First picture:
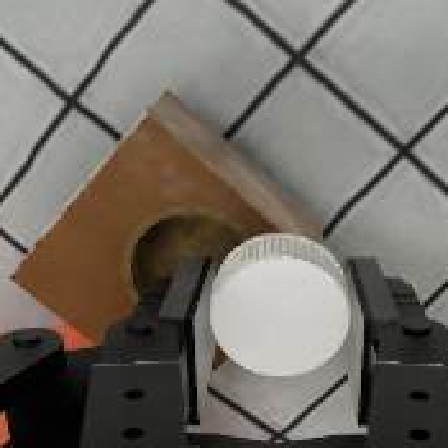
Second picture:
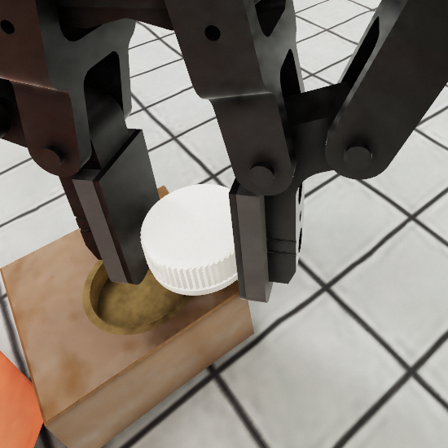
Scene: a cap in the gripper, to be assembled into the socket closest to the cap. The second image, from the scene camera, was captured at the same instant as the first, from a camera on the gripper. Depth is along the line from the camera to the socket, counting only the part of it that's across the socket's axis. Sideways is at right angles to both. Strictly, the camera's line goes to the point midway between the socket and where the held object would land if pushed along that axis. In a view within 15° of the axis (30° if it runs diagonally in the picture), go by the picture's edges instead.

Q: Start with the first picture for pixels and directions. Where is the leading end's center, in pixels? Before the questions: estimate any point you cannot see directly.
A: (280, 293)
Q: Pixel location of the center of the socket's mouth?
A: (193, 272)
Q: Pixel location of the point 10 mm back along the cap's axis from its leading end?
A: (280, 315)
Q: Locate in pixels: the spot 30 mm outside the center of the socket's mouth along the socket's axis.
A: (176, 339)
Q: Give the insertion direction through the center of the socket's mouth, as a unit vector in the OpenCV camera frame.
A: [0.00, -0.39, 0.92]
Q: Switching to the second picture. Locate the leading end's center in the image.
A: (202, 249)
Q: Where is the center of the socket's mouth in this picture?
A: (142, 278)
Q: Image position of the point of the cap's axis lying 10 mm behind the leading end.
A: (197, 225)
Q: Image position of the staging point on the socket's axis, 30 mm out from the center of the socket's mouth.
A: (113, 213)
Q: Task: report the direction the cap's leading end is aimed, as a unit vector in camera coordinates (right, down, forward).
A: [0.05, 0.79, 0.61]
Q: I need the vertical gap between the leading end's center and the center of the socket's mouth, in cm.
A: 1.48
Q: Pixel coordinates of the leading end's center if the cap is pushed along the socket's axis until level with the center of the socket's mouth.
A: (211, 279)
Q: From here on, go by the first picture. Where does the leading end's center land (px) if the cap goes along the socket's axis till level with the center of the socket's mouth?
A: (280, 263)
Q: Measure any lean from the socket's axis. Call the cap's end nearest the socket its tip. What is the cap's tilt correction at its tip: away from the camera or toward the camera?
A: The tip needs 2° toward the camera.
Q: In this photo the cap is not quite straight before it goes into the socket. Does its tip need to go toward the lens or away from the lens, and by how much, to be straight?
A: Toward the lens, 2°
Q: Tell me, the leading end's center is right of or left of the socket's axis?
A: Right
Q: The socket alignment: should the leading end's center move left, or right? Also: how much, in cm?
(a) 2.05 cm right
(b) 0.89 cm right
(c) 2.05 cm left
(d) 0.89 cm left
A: c
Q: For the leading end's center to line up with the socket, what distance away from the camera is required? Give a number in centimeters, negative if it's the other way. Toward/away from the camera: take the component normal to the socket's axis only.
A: 0.57
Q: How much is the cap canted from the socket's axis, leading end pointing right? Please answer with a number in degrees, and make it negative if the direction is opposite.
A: 0
